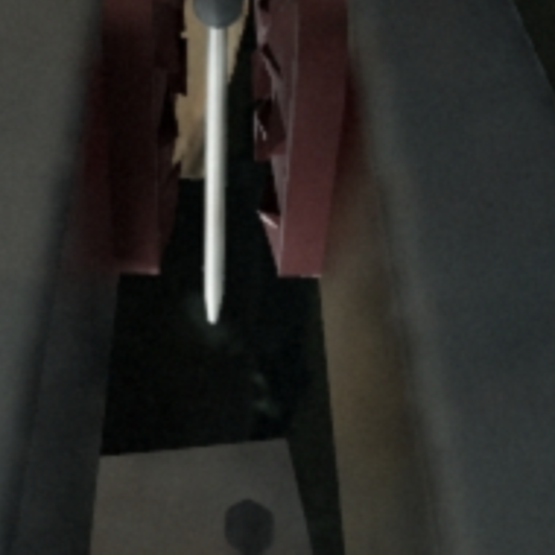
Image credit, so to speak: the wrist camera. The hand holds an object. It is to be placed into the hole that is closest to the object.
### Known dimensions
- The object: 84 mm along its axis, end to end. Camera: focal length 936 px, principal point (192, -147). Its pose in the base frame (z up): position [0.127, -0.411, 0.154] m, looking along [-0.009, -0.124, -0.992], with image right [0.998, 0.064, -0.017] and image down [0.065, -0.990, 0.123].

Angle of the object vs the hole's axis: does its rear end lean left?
yes

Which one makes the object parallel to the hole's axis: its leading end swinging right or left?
left

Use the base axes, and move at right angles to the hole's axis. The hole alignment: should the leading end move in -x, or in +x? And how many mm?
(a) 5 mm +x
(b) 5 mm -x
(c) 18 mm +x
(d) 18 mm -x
a

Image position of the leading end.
(213, 319)

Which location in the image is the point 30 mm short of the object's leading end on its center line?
(217, 40)

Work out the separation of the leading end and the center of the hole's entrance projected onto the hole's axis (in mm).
25 mm

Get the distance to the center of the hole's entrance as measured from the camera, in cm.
11.9 cm

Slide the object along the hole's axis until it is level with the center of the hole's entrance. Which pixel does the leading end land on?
(198, 482)

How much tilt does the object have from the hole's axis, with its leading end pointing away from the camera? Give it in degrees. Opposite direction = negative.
-6

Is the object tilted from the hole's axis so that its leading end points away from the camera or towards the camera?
towards

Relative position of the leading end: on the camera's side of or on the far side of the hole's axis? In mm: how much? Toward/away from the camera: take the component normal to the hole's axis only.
far side, 4 mm

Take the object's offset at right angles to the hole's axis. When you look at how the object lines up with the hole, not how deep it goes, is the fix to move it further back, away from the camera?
No

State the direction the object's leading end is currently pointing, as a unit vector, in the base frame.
[0.05, -0.98, -0.18]

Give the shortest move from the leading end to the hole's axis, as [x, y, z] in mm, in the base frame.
[5.4, -1.2, 3.9]

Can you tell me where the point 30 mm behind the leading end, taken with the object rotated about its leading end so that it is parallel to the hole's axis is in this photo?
(236, 64)

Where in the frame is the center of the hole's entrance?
(249, 526)

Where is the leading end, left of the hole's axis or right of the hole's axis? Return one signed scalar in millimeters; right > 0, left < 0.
-6

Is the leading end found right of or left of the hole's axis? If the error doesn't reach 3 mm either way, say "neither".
left

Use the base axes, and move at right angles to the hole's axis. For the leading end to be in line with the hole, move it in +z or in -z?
+z
